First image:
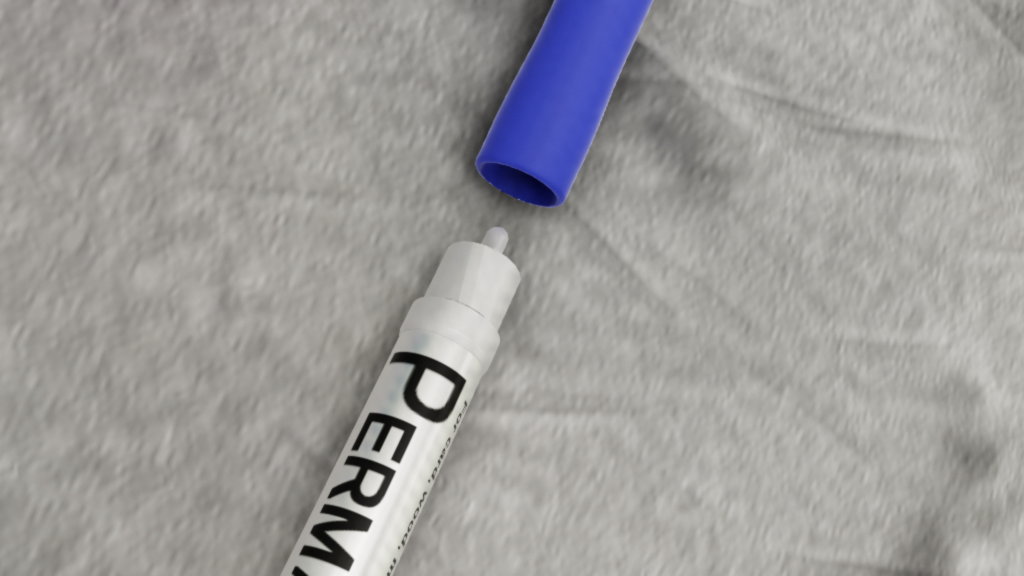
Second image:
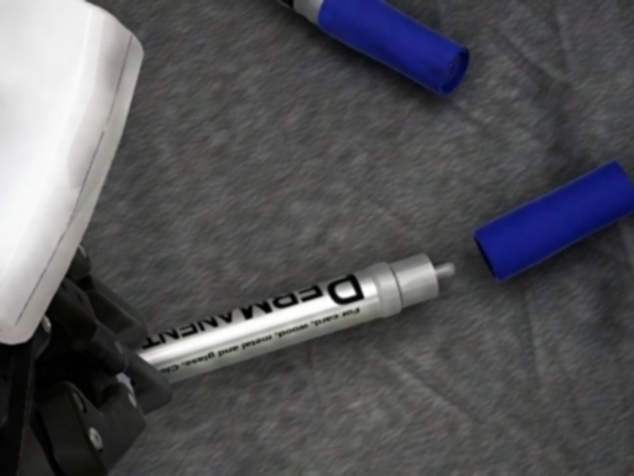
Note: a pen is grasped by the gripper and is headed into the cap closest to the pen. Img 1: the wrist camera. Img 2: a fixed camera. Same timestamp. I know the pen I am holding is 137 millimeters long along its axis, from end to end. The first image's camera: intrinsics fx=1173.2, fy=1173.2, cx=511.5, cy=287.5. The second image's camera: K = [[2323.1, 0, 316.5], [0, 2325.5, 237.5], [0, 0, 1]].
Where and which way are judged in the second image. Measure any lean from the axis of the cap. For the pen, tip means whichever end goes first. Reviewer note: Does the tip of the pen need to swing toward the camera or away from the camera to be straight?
The tip needs to swing 12° toward the camera.

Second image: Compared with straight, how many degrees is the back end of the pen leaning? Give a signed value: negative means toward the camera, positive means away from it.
-12°

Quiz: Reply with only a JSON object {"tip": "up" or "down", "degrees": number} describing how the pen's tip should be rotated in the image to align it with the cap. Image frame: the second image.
{"tip": "up", "degrees": 9}

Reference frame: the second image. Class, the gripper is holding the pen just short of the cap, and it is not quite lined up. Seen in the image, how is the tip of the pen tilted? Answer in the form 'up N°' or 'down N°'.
down 9°

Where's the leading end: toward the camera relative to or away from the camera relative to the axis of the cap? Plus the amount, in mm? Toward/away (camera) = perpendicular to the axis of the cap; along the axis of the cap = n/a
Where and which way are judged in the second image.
2 mm toward

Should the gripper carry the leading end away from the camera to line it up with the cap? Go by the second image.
yes

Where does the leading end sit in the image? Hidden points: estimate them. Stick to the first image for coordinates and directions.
(501, 229)

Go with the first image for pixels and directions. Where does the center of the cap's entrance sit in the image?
(518, 184)

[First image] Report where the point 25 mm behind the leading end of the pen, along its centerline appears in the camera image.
(441, 354)

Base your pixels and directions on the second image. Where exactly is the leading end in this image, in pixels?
(454, 267)

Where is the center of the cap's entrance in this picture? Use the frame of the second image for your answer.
(485, 256)

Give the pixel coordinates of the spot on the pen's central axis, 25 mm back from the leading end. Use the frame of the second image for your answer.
(372, 293)

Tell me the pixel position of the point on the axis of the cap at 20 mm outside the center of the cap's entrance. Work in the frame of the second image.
(422, 289)

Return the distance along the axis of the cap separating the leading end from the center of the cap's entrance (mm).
9

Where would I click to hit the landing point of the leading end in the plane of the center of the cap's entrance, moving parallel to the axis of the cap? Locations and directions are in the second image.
(483, 252)

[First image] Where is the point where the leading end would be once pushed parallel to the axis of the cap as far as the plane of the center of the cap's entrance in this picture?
(523, 181)

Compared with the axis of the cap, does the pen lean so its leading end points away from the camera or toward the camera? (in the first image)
away

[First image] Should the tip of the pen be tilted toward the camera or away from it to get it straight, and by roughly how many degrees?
Toward the camera, 15°
